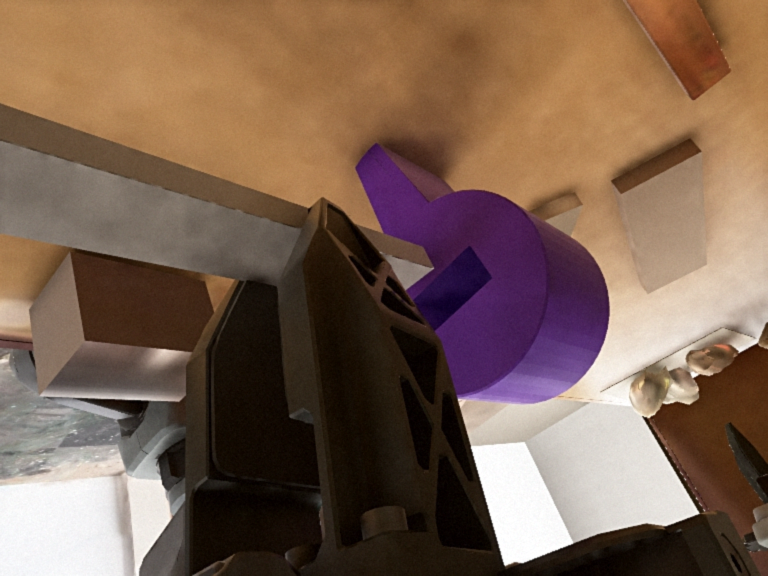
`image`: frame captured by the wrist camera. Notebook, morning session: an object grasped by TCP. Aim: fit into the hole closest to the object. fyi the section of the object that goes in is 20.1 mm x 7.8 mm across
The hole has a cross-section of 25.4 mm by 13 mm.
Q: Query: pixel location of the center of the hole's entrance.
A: x=449, y=290

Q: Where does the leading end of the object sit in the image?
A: x=402, y=278

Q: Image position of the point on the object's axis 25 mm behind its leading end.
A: x=343, y=261

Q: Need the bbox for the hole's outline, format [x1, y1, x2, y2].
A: [411, 244, 492, 335]

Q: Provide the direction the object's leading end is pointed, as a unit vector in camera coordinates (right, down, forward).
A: [0.61, 0.15, 0.77]

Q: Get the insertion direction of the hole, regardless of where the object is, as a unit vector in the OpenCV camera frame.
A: [0.66, 0.19, 0.73]

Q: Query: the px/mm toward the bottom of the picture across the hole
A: 3.5

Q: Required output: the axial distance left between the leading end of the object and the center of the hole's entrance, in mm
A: 12 mm

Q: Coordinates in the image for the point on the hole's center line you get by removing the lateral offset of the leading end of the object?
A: x=425, y=282

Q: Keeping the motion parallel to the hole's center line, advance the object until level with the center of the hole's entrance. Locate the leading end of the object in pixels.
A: x=427, y=286

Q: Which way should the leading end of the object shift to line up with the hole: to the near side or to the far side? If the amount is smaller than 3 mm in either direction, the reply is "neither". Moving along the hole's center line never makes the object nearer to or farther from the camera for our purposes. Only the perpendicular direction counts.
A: Near side

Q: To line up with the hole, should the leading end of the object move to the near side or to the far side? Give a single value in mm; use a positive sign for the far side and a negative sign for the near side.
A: -8

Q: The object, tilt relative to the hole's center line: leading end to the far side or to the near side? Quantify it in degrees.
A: Far side, 4°

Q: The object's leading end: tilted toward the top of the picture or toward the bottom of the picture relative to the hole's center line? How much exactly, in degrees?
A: Up, 1°

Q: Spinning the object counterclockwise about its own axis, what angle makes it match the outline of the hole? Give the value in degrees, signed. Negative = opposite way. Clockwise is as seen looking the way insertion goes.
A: 6

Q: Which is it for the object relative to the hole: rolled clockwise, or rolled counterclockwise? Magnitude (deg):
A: Clockwise, 6°
